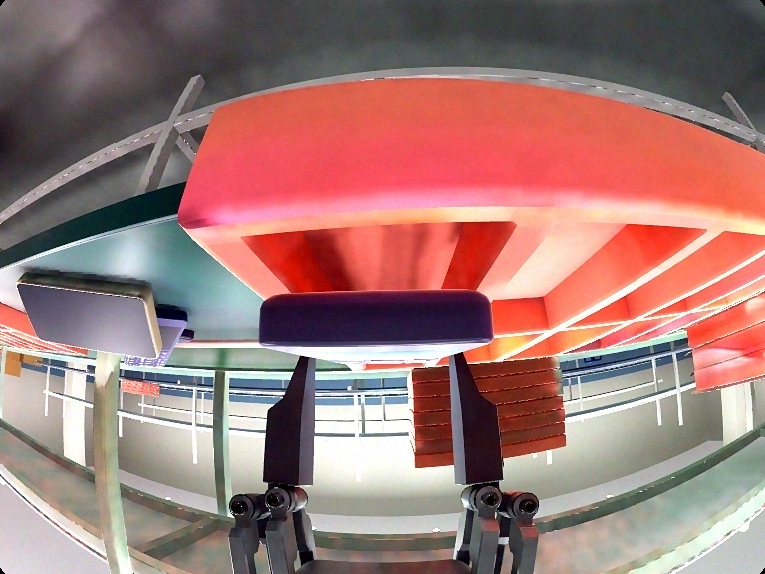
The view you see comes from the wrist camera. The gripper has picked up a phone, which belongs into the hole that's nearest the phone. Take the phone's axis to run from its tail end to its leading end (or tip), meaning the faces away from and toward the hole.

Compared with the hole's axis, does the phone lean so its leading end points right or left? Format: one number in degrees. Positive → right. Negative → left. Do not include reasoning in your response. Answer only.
1
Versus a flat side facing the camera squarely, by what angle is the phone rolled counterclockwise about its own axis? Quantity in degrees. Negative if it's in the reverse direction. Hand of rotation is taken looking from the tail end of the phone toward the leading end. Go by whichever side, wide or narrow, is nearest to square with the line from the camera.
2
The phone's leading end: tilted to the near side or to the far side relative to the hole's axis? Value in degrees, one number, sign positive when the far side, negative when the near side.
-5
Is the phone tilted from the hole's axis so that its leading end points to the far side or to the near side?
Near side
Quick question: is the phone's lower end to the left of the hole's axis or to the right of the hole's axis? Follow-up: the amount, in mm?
3 mm left
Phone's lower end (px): [381, 326]
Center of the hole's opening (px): [387, 311]
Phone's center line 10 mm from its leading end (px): [382, 350]
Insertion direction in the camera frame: [-0.04, -0.94, 0.34]
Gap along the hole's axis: 6 mm
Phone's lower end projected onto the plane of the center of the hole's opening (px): [381, 312]
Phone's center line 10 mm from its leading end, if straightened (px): [382, 350]
